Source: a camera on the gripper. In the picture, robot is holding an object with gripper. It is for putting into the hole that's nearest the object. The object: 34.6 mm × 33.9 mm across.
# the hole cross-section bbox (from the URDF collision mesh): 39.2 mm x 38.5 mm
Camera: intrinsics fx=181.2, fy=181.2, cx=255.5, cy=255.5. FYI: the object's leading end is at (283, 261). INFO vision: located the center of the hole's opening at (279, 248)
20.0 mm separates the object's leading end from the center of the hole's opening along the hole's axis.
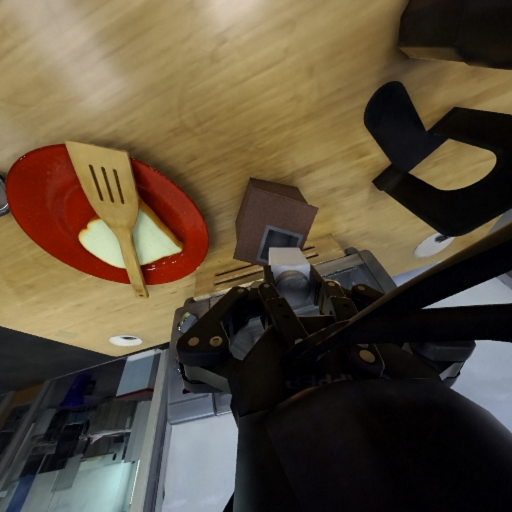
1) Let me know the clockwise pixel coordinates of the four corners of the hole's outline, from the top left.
(269, 229), (299, 237), (288, 265), (259, 258)
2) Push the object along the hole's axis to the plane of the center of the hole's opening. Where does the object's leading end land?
(281, 255)
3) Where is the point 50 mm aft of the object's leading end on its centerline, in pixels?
(289, 281)
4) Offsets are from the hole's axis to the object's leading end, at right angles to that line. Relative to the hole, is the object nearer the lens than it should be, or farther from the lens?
Farther
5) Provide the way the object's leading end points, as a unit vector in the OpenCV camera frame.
[0.02, -0.34, 0.94]
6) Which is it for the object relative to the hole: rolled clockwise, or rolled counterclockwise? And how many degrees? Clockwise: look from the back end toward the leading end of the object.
Counterclockwise, 16 deg
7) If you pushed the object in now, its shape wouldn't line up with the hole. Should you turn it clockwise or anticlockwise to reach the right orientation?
Turn it clockwise.
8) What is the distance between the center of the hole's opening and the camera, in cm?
22.8 cm
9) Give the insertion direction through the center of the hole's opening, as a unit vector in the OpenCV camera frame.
[0.02, -0.36, 0.93]
